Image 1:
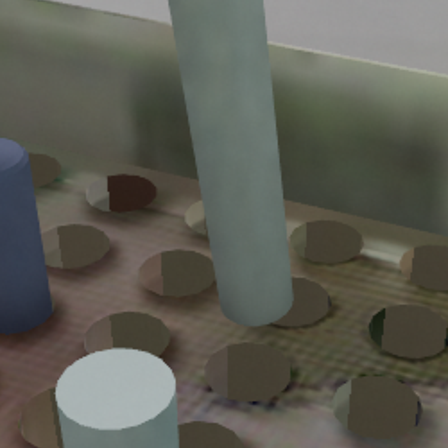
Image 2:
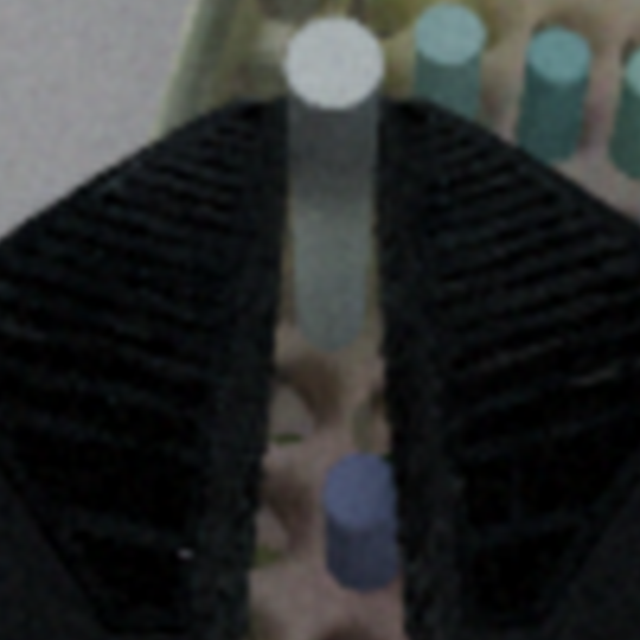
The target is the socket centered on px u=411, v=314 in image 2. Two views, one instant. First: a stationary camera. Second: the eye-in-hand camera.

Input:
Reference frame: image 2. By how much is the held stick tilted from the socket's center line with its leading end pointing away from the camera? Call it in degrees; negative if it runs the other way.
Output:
+6.4
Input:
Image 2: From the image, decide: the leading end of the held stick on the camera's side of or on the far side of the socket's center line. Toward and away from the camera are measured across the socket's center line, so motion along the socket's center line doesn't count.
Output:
camera's side
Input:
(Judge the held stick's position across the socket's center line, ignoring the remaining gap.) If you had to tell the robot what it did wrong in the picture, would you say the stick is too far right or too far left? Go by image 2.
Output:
I'd say it's too far left.
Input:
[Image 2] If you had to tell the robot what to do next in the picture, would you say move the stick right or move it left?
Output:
I'd say move it right.
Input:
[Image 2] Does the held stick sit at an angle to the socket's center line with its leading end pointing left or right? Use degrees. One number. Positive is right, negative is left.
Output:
-1.2
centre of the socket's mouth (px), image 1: [248, 371]
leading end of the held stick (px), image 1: [257, 305]
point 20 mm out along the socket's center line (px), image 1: [248, 203]
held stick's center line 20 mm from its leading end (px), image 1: [235, 142]
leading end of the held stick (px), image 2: [330, 318]
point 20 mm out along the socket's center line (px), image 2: [414, 237]
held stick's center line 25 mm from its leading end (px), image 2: [331, 244]
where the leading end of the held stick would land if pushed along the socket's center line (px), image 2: [330, 321]
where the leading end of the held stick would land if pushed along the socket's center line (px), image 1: [257, 311]
